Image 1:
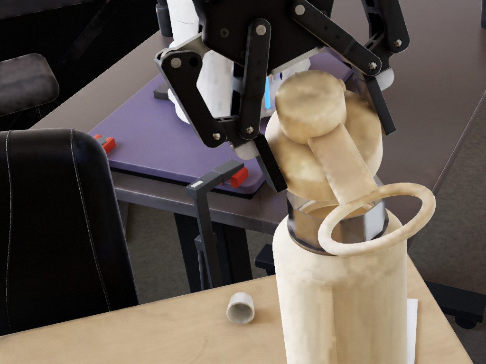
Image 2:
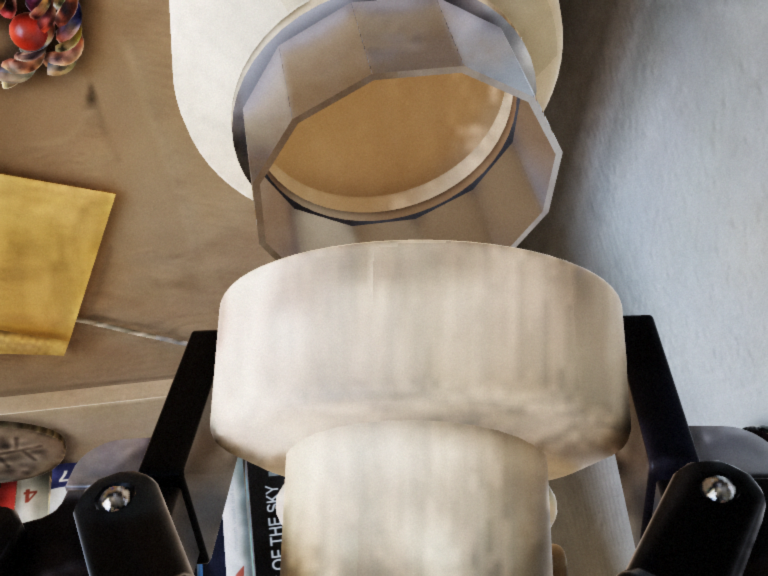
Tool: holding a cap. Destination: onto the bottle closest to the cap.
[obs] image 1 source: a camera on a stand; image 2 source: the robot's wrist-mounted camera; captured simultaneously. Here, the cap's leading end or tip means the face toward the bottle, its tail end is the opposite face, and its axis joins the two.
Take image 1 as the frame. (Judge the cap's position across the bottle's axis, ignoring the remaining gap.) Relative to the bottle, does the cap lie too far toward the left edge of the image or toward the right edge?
It lies too far toward the left edge.
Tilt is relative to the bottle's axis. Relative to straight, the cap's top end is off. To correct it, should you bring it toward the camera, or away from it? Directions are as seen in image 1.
away
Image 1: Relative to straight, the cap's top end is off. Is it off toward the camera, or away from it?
toward
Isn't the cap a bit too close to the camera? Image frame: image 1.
Yes
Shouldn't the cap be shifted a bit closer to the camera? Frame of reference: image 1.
No
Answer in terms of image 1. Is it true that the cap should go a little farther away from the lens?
Yes
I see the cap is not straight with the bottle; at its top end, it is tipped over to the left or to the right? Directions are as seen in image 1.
It is tipped to the left.
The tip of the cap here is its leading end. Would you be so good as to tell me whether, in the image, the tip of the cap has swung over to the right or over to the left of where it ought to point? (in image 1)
It has swung 4° over to the right.
